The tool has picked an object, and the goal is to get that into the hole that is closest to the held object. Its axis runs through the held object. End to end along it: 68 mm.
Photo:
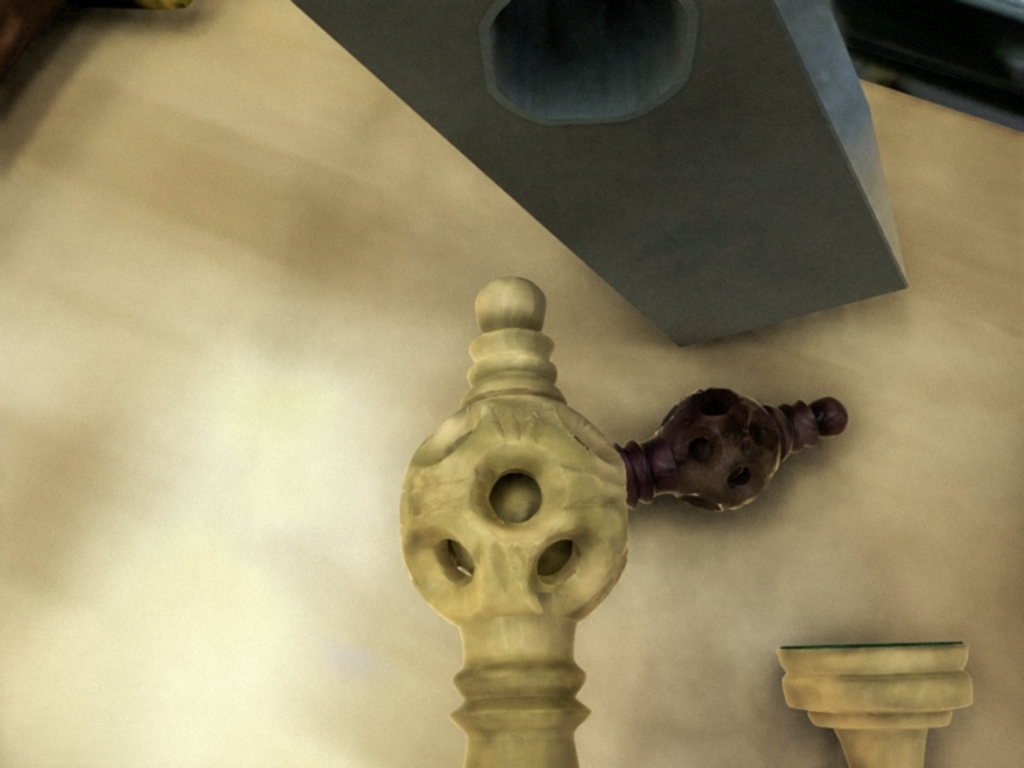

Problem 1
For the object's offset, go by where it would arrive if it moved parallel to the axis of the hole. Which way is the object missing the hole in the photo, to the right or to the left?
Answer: It's missing it to the left.

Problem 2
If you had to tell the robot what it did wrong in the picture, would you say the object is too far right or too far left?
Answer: I'd say it's too far left.

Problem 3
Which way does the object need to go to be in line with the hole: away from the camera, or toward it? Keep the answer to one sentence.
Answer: It needs to go toward the camera.

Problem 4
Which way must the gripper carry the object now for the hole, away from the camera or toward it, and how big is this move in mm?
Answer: Toward the camera, 1.7 mm.
